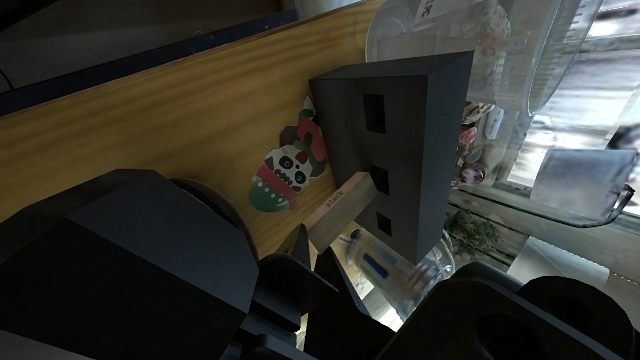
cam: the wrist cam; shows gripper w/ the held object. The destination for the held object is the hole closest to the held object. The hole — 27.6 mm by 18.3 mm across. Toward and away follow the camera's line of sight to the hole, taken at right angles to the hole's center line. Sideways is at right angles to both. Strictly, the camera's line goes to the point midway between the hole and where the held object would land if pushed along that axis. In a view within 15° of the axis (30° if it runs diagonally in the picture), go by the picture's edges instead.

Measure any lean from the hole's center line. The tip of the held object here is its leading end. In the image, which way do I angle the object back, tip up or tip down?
Tip down

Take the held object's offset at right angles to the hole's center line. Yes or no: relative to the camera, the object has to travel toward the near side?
Yes

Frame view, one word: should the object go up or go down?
down

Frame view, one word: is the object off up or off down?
up

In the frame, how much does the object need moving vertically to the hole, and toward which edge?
4.7 mm, toward the bottom edge

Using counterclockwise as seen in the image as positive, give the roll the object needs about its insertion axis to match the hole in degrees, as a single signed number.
-17
